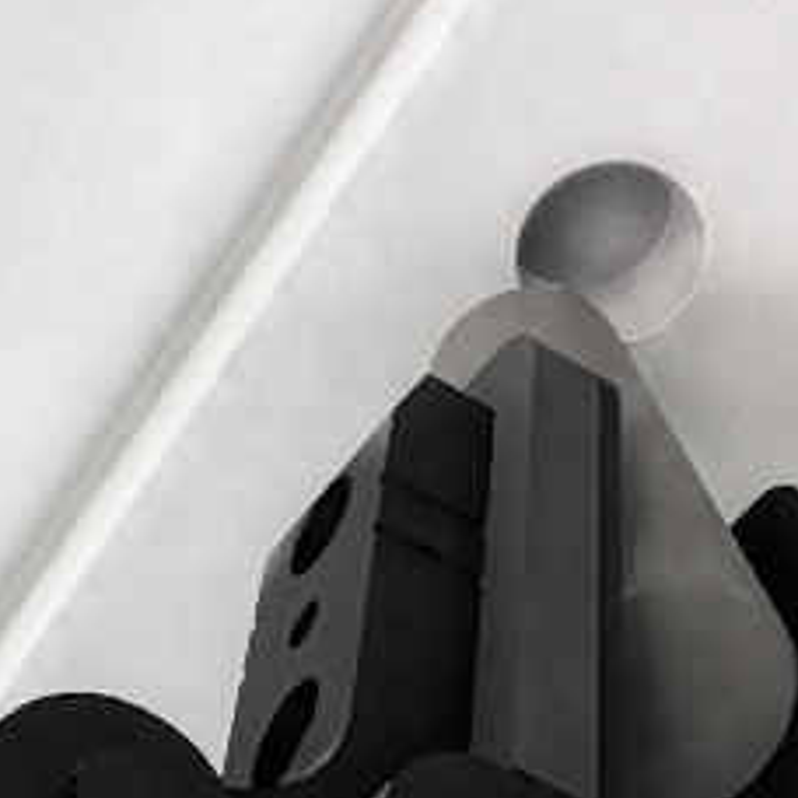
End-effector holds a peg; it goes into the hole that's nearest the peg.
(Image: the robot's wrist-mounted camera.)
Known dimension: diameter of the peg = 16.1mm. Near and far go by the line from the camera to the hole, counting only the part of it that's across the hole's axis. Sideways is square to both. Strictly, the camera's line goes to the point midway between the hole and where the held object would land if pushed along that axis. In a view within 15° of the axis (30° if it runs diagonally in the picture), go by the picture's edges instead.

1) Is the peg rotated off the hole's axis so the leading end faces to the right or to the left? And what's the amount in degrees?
1.1° left
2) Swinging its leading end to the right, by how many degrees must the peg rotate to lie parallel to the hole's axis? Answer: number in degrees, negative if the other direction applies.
1.1
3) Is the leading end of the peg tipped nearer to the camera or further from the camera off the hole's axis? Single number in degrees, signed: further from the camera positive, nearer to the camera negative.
1.3
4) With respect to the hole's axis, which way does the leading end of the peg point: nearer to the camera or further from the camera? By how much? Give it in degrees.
1.3° further
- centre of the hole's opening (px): (612, 254)
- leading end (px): (527, 380)
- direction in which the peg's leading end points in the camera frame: [-0.24, -0.23, 0.94]
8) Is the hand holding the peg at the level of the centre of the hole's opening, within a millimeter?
no
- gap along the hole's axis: 17.1 mm
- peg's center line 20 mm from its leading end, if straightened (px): (572, 496)
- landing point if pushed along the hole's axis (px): (496, 300)
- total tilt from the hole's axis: 1.7°
